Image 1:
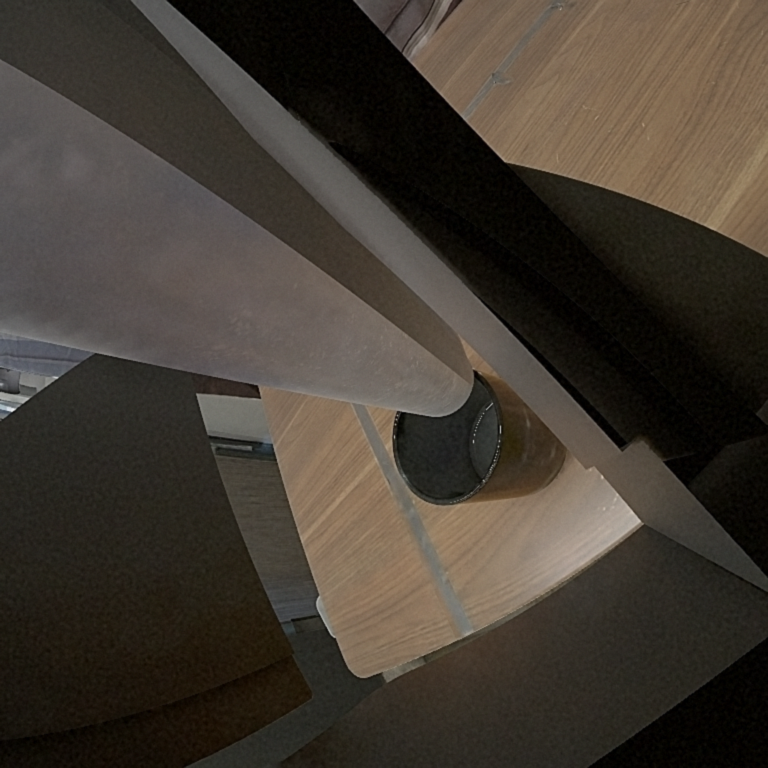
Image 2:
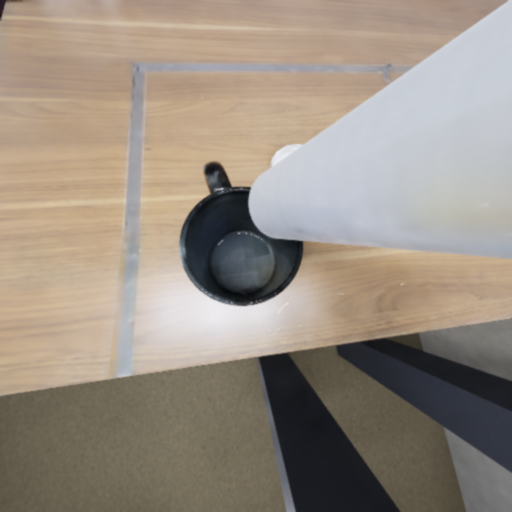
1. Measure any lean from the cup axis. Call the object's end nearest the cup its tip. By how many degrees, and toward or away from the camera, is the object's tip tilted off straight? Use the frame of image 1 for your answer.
27.6 degrees, away from the camera.
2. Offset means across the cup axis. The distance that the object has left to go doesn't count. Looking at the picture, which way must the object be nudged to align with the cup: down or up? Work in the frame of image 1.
Down
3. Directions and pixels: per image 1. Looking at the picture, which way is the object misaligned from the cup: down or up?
Up
